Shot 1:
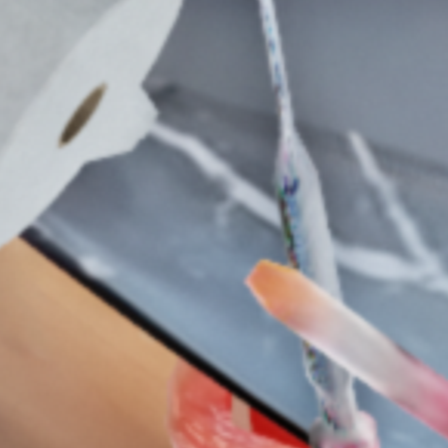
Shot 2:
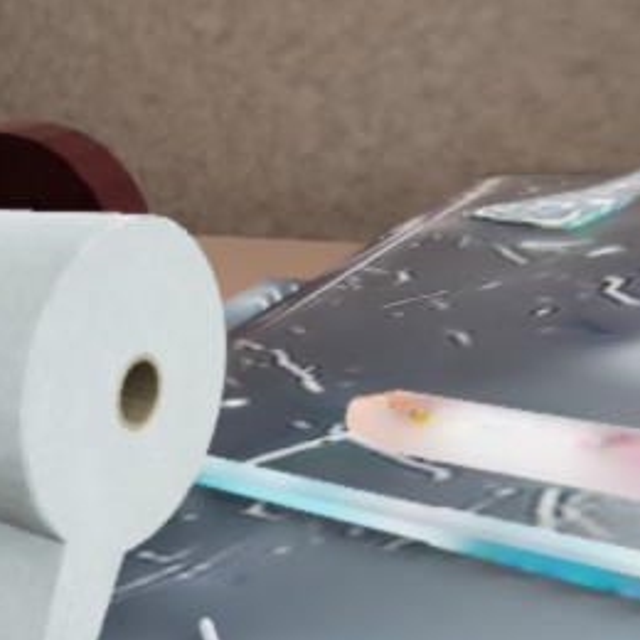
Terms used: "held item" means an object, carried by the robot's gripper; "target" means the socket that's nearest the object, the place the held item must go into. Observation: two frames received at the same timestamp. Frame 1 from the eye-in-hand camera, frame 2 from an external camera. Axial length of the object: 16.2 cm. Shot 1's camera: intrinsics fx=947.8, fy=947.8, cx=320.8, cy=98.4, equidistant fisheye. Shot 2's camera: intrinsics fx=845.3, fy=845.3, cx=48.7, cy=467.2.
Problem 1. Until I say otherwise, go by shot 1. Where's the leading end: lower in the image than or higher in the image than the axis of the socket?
lower

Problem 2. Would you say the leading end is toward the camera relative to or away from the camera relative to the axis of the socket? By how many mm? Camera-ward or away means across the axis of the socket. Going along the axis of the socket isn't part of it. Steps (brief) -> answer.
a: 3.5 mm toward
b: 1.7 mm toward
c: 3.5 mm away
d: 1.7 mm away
Shot 1: leading end at (253, 270), socket at (82, 115)
Shot 2: leading end at (353, 413), socket at (139, 393)
Let g be the gap along the axis, d the offset away from shot 1's camera, and s the offset downward in shot 1
s ≈ 3.5 mm
In shot 1 it looks 32.9 mm out along the axis: 0.98 g + 0.21 d = 32.9
In shot 2 it looks -2.4 mm across the axis (down is positive): 0.98 d - 0.21 s = -2.4
Solving: g = 33.9 mm, d = -1.7 mm
Answer: b

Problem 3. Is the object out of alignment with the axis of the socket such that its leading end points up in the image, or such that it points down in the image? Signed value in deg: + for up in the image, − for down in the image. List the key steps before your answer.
Leading end at (253, 270)
30 mm back along its center line: (417, 388)
If it were straight, that would be at (420, 385)
The difference has a component of 5.0 px down in the image
At about 6.73 px/mm, that's 5.0 / 6.73 = 0.7 mm
Its back end leans asin(0.7 / 30) = 1° that way, so its leading end points up in the image
Answer: +1

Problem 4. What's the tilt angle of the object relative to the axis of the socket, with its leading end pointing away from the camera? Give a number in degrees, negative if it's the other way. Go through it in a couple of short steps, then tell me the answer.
Leading end at (253, 270)
30 mm back along its center line: (417, 388)
If it were straight, that would be at (420, 385)
The difference has a component of 0.4 px away from the camera
At about 1.61 px/mm, that's 0.4 / 1.61 = 0.2 mm
Its back end leans asin(0.2 / 30) = 0° that way
Answer: 0
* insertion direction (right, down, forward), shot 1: [-0.81, -0.58, 0.02]
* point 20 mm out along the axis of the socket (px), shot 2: (258, 415)
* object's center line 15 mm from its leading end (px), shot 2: (481, 436)
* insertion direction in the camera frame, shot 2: [-0.75, -0.21, 0.62]
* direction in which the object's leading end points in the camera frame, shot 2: [-0.74, -0.21, 0.64]
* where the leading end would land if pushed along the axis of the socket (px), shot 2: (131, 375)
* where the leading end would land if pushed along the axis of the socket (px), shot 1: (66, 133)

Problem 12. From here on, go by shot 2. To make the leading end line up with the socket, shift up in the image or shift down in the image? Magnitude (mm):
2.4 mm down

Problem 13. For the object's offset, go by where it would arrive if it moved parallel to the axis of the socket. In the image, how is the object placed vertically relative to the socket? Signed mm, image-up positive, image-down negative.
+2.4 mm

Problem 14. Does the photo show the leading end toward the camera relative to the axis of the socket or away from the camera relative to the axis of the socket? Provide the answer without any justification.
toward

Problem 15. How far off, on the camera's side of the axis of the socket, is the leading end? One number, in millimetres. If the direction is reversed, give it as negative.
+3.0
